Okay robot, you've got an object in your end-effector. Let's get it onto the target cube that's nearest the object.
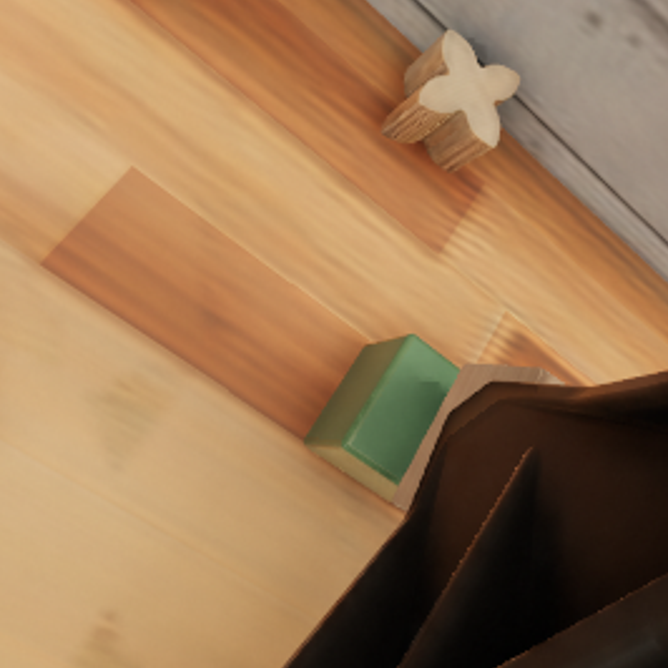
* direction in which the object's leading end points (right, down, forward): [-0.47, 0.08, 0.88]
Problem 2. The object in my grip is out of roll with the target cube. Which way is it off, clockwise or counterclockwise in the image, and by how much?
Counterclockwise, by 4°.
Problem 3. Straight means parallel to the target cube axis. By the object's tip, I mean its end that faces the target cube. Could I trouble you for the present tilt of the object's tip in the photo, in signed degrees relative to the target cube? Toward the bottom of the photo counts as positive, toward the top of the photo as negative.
-6°
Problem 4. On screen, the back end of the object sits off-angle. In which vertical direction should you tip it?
Up
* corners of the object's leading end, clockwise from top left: (463, 361), (573, 432), (510, 567), (389, 501)
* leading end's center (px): (487, 464)
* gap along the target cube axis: 21.1 mm
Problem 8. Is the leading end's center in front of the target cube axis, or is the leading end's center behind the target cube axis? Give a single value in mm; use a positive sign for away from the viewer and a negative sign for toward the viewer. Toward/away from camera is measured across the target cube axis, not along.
+3.3
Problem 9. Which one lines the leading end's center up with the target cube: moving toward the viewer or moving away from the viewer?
toward
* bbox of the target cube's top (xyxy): [339, 329, 504, 516]
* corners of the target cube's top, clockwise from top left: (412, 329), (504, 400), (443, 516), (339, 446)
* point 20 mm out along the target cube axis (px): (472, 422)
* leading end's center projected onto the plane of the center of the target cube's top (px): (438, 459)
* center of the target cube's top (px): (427, 421)
